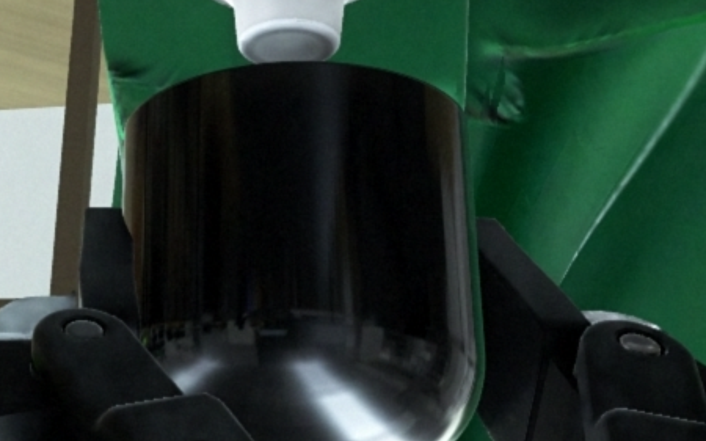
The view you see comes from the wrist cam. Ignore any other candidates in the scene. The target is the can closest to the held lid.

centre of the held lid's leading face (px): (290, 139)
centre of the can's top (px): (288, 49)
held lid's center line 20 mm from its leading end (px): (292, 258)
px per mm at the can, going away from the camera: 2.9
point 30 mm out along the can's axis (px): (288, 234)
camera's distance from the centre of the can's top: 16.7 cm
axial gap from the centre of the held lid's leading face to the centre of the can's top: 11 mm
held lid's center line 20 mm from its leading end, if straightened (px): (290, 259)
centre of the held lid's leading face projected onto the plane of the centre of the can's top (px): (290, 77)
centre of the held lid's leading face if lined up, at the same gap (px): (288, 113)

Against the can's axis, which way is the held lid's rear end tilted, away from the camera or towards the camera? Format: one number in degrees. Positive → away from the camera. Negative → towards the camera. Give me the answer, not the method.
-2.1

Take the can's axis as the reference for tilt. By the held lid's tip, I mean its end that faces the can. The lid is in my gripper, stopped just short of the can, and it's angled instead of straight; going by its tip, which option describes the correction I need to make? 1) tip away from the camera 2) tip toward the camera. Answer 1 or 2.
2

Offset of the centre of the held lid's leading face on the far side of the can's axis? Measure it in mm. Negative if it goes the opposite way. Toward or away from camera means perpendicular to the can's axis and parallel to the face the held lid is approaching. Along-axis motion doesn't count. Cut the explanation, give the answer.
10

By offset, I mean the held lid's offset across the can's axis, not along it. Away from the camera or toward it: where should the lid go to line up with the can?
Toward it
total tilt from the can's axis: 2.3 degrees
